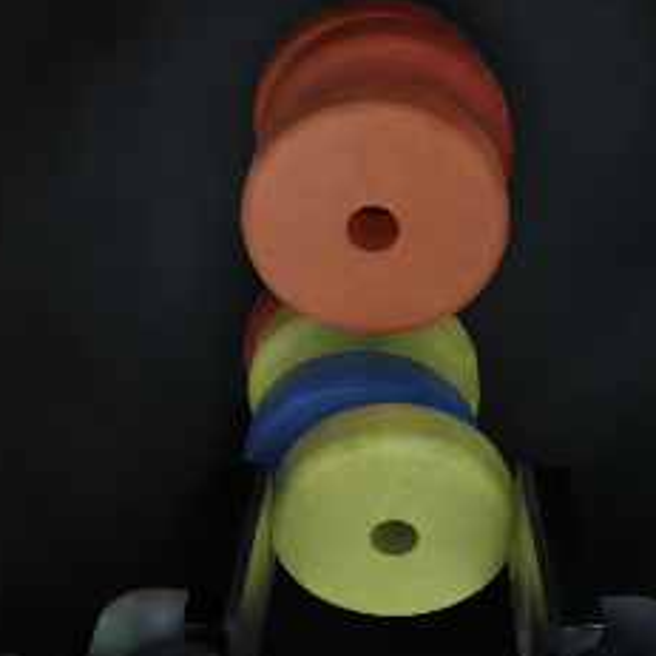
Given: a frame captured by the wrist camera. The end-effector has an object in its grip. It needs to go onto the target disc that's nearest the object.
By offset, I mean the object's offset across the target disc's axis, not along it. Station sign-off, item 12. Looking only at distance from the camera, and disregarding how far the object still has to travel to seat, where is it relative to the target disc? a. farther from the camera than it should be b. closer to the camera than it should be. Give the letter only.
a
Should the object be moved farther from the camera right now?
No
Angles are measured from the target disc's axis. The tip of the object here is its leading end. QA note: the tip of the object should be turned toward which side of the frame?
Right
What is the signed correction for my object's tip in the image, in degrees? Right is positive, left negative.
2°
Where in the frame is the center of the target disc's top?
(360, 480)
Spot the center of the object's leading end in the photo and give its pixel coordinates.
(393, 494)
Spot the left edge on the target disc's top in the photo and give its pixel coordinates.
(242, 469)
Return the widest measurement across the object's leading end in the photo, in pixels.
236 px
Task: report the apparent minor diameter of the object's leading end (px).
177 px
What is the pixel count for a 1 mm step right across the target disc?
6.4
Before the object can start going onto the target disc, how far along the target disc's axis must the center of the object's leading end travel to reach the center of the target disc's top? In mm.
1.3 mm
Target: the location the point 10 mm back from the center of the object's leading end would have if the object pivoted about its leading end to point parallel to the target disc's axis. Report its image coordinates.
(390, 536)
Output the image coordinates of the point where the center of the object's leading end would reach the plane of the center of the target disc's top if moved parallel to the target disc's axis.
(393, 488)
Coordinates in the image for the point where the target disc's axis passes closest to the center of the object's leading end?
(360, 485)
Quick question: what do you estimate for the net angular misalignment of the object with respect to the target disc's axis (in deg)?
2°
